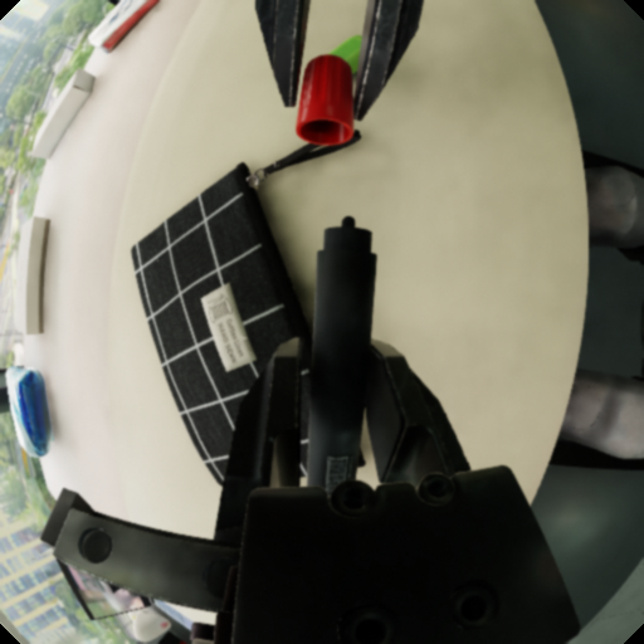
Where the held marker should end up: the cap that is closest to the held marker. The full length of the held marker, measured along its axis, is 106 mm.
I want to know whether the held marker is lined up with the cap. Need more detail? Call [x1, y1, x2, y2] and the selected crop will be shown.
[160, 50, 540, 430]
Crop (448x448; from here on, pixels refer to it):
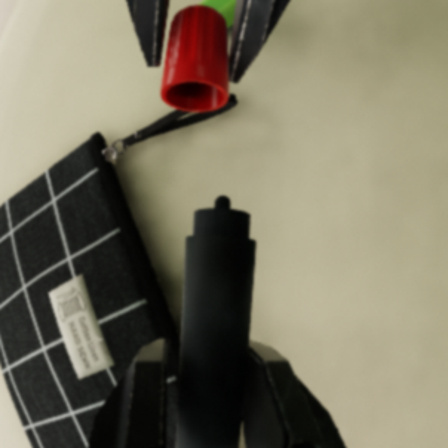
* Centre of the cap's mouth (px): (194, 96)
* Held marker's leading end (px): (223, 195)
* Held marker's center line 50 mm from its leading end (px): (212, 378)
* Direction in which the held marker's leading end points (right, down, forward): [0.05, -0.99, -0.11]
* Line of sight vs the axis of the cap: 59.1°
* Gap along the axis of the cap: 29.6 mm
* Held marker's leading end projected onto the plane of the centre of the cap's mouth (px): (226, 101)
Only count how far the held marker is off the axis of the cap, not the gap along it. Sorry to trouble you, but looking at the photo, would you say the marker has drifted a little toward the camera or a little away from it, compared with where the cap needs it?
away
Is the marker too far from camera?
Yes
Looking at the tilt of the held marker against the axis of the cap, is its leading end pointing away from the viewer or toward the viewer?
Toward
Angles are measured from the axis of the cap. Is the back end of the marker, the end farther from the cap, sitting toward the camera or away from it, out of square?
Away from it
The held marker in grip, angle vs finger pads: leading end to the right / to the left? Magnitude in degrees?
Right, 0.5°
